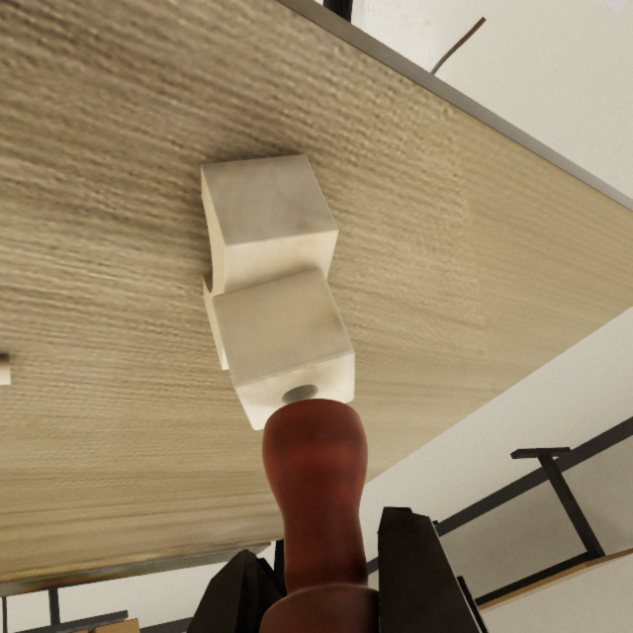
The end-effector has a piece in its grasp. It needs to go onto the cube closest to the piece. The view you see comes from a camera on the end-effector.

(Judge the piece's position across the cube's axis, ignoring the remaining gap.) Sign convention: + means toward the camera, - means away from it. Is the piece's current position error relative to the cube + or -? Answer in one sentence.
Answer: The error is +.

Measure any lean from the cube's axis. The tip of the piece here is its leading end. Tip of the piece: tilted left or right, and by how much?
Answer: Right by 11°

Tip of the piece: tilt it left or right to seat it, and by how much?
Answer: Left by 11°

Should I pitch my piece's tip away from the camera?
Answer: No.

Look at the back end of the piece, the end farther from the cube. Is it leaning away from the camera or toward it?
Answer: Toward it
